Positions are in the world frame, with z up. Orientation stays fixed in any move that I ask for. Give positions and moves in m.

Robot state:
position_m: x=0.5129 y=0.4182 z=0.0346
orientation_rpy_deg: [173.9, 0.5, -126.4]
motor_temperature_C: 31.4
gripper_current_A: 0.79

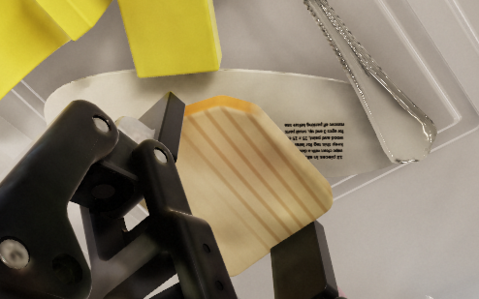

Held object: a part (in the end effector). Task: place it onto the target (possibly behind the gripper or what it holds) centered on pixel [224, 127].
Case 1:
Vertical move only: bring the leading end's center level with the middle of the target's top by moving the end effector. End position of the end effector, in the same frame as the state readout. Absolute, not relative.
x=0.5129 y=0.4182 z=0.0044

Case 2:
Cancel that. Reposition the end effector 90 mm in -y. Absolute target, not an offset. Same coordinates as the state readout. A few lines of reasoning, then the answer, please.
Now at x=0.5129 y=0.4182 z=0.0346
Move by x=0.0000 y=-0.0900 z=0.0000
x: 0.5129 + 0.0000 = 0.5129
y: 0.4182 - 0.0900 = 0.3282
z: 0.0346 + 0.0000 = 0.0346
=> x=0.5129 y=0.3282 z=0.0346
